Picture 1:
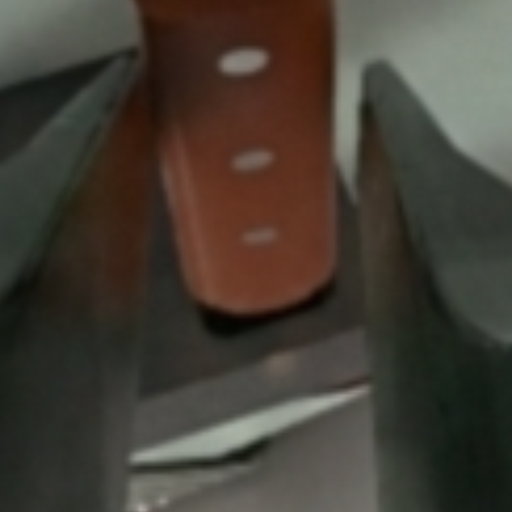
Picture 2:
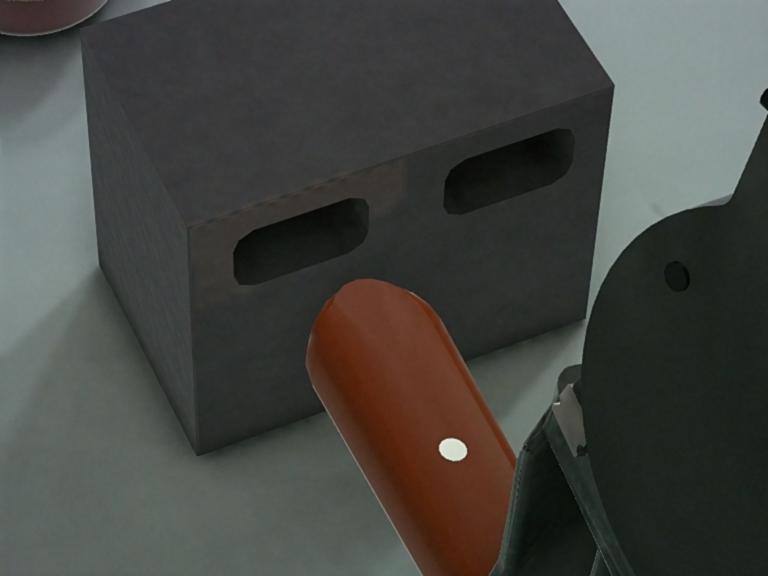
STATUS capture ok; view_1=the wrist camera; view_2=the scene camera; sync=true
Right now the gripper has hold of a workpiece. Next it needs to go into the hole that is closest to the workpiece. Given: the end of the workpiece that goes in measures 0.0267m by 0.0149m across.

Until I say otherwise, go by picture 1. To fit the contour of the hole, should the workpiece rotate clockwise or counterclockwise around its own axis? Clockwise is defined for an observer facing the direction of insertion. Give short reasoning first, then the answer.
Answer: Across its leading end, its midline runs from [227, 277] to [291, 266]
Matched to the hole, that would run from [229, 282] to [290, 261]
So it's rolled about 9° clockwise
=> counterclockwise

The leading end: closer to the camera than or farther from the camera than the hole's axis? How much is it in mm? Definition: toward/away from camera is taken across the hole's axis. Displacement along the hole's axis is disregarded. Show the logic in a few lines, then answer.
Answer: Picture 1: leading end at [259, 271], hole at [262, 283]
Picture 2: leading end at [350, 305], hole at [301, 241]
Let g be the gap along the axis, d the offset away from picture 1's camera, and s the offset to the right in picture 1
s ≈ -0.3 mm
In picture 1 it looks 2.1 mm out along the axis: 0.27 g + 0.96 d = 2.1
In picture 2 it looks 15.1 mm out along the axis: 0.81 g + 0.49 d - 0.3 s = 15.1
Solving: g = 20.7 mm, d = -3.6 mm
=> closer, 3.6 mm

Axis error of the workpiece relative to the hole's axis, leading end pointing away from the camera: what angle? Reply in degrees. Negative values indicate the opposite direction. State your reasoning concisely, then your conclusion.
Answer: Leading end at [259, 271]
50 mm back along its center line: [249, 172]
If it were straight, that would be at [250, 176]
The difference has a component of 3.8 px farther from the camera
At about 6.34 px/mm, that's 3.8 / 6.34 = 0.6 mm
Its rear end leans asin(0.6 / 50) = 1° that way, so its leading end points closer to the camera
=> -1
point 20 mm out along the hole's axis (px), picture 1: [259, 254]
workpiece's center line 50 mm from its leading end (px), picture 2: [462, 505]
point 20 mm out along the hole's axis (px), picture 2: [343, 315]
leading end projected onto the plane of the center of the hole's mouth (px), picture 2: [306, 228]
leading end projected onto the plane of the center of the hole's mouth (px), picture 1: [262, 300]
